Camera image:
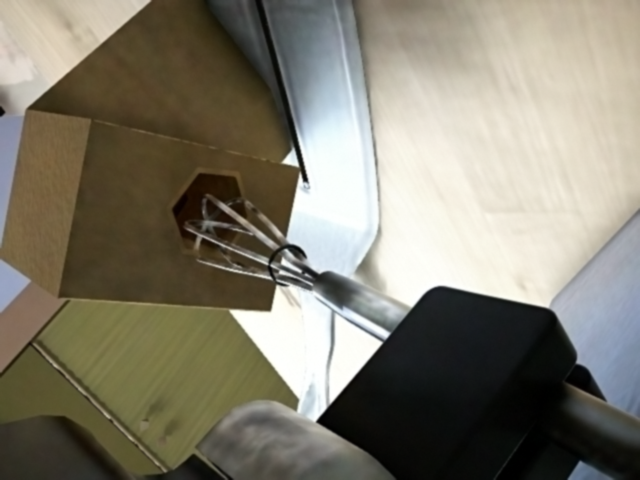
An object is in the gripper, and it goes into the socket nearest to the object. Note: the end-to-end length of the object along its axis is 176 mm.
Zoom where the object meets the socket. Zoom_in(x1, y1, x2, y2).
zoom_in(140, 110, 470, 440)
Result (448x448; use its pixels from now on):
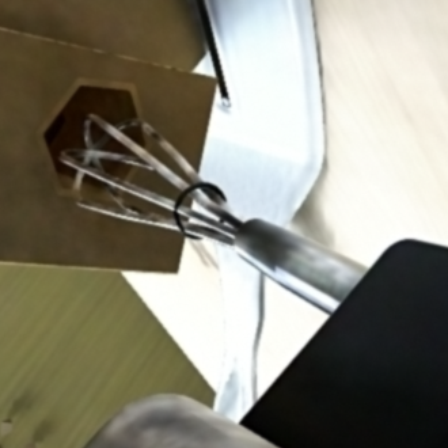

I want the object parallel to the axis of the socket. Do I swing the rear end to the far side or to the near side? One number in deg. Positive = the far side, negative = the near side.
10

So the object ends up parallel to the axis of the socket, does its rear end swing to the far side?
Yes

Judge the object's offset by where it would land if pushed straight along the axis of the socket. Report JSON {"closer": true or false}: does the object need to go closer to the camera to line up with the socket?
{"closer": false}

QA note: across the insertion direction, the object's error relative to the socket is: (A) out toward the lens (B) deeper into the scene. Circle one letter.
A

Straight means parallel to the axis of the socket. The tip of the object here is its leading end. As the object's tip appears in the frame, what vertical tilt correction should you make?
Tip tilted down

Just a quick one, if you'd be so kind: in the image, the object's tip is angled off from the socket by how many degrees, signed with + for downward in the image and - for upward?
-4°

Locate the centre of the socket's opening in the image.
(97, 140)

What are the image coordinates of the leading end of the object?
(89, 152)

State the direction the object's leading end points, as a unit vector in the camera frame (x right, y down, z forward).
[-0.47, -0.20, 0.86]

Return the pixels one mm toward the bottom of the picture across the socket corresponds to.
5.3

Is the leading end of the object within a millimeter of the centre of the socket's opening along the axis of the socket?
Yes

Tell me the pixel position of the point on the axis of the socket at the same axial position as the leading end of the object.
(98, 141)

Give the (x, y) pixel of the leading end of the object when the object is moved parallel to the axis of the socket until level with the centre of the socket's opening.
(88, 152)

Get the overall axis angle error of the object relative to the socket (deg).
11
